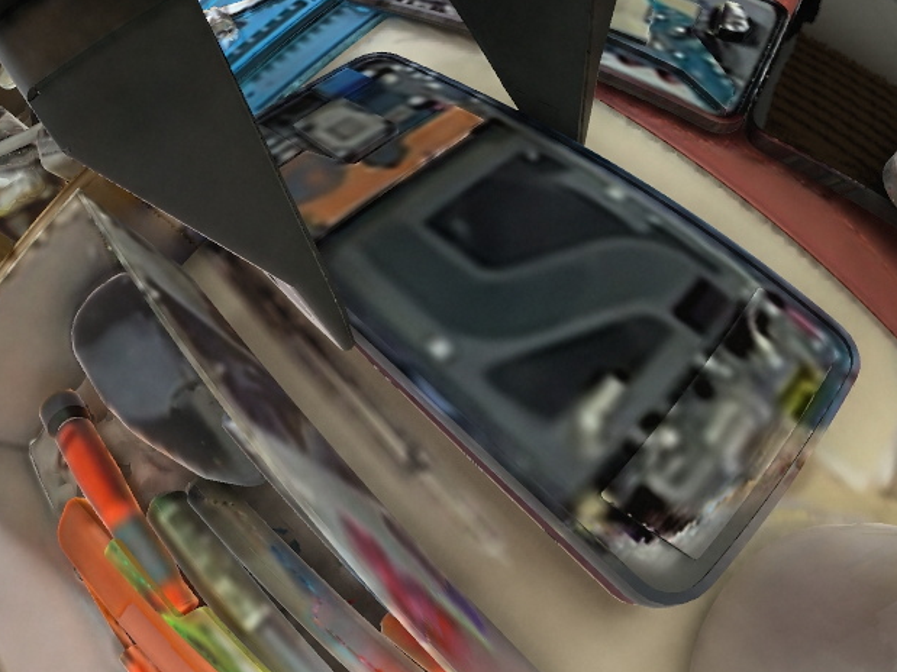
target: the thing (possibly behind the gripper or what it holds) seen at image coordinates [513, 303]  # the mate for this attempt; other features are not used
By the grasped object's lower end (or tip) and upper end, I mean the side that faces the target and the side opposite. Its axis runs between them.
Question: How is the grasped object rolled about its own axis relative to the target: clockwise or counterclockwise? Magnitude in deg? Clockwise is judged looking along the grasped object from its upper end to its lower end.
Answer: 0.3° clockwise
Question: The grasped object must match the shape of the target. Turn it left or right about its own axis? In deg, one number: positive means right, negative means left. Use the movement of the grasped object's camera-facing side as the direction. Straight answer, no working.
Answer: 0.3
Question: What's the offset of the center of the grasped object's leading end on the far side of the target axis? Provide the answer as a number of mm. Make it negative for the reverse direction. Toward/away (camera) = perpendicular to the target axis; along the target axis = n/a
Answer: 4.1
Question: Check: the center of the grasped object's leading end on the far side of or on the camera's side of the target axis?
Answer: far side
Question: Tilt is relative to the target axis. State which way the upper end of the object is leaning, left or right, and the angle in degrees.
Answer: Right, 8.4 degrees
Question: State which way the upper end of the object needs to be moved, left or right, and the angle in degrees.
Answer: Left, 8.4 degrees
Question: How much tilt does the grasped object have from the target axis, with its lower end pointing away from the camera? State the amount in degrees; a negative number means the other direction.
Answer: -11.4
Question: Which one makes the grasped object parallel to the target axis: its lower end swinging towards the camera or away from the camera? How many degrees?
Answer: 11.4° away
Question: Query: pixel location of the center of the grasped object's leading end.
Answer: [489, 250]
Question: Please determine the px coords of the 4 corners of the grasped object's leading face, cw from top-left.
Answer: [189, 184], [379, 66], [850, 367], [671, 645]
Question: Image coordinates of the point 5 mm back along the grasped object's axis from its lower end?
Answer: [489, 235]
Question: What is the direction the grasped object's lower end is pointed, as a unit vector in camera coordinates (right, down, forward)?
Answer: [0.15, 0.50, 0.85]
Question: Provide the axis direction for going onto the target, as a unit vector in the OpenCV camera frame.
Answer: [0.29, 0.30, 0.91]
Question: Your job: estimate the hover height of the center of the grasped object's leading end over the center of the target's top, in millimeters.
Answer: 22.9
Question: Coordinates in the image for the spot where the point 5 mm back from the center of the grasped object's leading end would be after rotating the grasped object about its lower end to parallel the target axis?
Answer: [487, 240]
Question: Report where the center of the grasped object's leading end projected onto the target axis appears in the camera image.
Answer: [507, 264]
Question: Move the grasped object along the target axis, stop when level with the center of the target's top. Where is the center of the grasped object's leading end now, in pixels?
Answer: [498, 291]
